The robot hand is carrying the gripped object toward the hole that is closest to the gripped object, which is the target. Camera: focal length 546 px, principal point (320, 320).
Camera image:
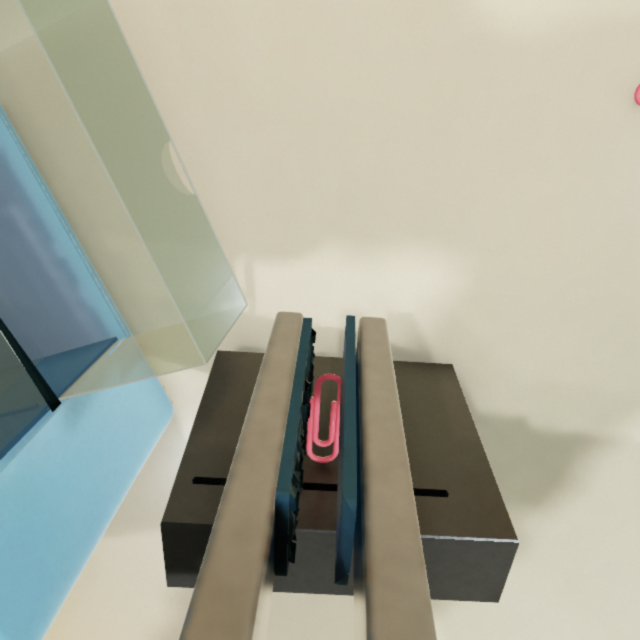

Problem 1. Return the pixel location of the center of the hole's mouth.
(321, 486)

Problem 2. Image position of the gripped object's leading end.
(321, 462)

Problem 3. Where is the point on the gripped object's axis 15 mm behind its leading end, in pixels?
(324, 419)

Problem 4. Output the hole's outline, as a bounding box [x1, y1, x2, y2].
[301, 482, 340, 491]

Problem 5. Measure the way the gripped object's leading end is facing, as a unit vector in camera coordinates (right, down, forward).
[-0.04, 0.84, 0.54]

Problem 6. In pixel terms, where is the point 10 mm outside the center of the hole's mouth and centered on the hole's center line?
(323, 456)

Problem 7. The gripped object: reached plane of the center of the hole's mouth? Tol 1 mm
Yes

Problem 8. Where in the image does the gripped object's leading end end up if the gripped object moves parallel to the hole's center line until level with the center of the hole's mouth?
(321, 464)

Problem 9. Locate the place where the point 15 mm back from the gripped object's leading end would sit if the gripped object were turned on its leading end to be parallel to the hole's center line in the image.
(325, 416)

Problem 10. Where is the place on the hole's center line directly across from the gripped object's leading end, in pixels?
(321, 484)

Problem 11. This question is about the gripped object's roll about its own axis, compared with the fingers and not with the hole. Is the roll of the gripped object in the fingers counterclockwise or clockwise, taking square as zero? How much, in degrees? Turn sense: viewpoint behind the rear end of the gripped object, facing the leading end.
2° counterclockwise

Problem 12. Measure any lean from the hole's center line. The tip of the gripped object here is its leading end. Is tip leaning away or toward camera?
away

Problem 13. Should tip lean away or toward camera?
toward

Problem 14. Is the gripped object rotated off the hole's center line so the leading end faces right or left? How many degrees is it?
1° right

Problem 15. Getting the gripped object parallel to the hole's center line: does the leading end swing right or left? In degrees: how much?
1° left

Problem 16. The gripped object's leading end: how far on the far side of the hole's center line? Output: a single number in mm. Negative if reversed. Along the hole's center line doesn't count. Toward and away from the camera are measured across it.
8.1

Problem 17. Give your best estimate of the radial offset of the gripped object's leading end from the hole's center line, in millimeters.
8.1
